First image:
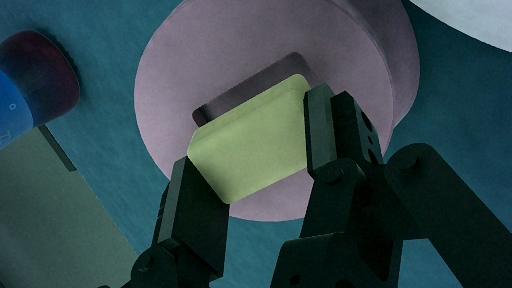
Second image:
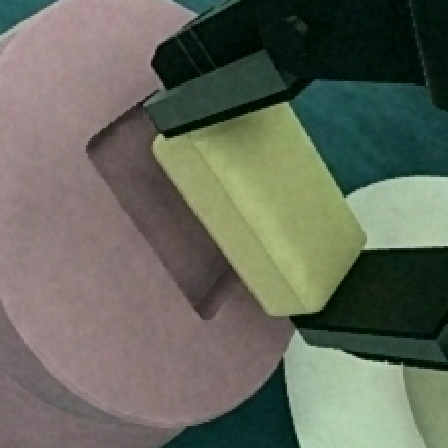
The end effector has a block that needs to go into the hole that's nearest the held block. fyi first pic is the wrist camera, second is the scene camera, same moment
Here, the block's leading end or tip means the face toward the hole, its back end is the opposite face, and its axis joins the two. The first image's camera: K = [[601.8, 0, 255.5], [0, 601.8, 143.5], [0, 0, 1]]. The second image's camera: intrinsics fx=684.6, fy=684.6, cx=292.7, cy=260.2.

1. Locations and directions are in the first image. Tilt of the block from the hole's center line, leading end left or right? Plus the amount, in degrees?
0°

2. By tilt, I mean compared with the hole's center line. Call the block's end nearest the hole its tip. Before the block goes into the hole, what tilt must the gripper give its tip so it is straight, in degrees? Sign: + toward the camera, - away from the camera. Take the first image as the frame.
-5°

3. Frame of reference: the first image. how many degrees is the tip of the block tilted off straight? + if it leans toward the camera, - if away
+5°

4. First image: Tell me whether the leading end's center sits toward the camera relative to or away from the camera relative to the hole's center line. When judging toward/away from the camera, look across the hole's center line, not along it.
Toward

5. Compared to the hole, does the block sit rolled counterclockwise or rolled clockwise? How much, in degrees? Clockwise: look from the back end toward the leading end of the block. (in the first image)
0°

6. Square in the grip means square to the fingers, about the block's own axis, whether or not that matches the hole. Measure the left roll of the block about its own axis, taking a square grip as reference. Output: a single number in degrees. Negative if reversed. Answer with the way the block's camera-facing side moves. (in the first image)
0

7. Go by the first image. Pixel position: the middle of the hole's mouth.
(262, 114)

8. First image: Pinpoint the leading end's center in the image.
(264, 129)

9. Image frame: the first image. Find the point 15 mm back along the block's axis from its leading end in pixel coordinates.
(259, 153)

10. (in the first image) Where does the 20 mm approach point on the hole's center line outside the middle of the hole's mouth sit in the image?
(256, 140)

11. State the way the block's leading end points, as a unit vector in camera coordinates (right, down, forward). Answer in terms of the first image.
[0.12, -0.53, 0.84]

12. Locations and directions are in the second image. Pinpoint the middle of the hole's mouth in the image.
(184, 205)

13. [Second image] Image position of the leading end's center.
(240, 204)

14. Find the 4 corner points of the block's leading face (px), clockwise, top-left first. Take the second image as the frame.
(142, 148), (214, 84), (318, 249), (267, 322)

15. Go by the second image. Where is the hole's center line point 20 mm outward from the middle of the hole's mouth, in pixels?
(255, 189)

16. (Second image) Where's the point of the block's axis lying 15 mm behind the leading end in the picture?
(295, 190)

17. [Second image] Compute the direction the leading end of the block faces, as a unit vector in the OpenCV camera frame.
[-0.73, 0.13, 0.67]

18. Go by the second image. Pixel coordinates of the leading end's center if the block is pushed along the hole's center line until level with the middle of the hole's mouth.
(190, 215)

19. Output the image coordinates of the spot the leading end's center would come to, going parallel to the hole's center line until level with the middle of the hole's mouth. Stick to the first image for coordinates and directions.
(268, 110)

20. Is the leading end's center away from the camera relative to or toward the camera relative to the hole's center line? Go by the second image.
Away
